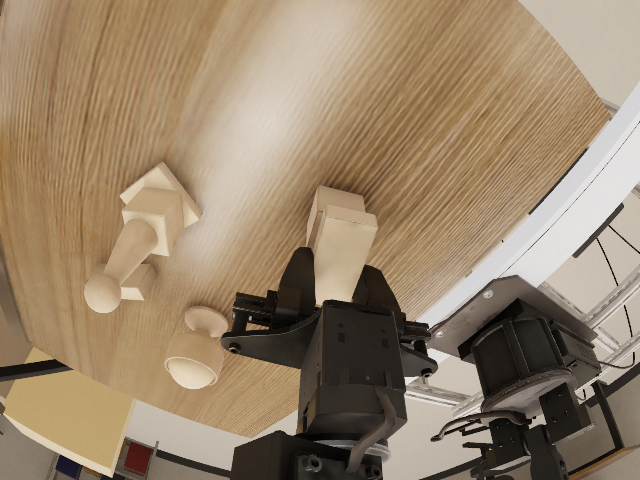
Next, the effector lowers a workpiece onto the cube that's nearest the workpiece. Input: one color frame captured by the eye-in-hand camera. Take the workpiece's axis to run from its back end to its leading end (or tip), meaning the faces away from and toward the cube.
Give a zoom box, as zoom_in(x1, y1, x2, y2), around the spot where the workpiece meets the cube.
zoom_in(250, 180, 380, 310)
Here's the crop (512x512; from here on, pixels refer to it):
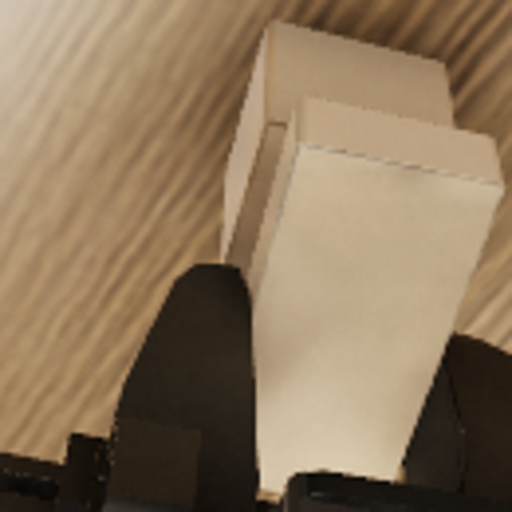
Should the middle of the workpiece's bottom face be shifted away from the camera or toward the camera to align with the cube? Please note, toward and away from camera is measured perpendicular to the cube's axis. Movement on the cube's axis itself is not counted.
Toward
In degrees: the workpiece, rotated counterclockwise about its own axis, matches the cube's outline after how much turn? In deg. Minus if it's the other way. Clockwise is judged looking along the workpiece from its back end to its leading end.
-1.0
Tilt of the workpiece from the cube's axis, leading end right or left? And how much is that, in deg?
Left, 1.5°
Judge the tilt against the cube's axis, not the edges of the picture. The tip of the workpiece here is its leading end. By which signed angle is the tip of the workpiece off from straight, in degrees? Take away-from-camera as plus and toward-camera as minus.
+4.7°
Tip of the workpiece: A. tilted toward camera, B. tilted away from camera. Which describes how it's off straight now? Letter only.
B
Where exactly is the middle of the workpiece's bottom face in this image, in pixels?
(341, 290)
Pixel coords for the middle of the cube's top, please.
(337, 225)
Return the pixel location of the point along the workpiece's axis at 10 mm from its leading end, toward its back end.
(344, 330)
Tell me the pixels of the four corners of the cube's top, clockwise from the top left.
(265, 117), (466, 164), (401, 322), (216, 283)
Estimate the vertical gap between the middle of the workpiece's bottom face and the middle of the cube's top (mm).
3.2 mm
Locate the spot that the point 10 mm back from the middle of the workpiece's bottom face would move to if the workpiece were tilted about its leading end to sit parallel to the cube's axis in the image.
(342, 334)
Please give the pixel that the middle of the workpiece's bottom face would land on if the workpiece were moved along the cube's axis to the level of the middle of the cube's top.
(341, 277)
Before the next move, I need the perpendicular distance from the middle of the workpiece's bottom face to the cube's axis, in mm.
9.7 mm
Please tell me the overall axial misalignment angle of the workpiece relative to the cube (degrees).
4.9°
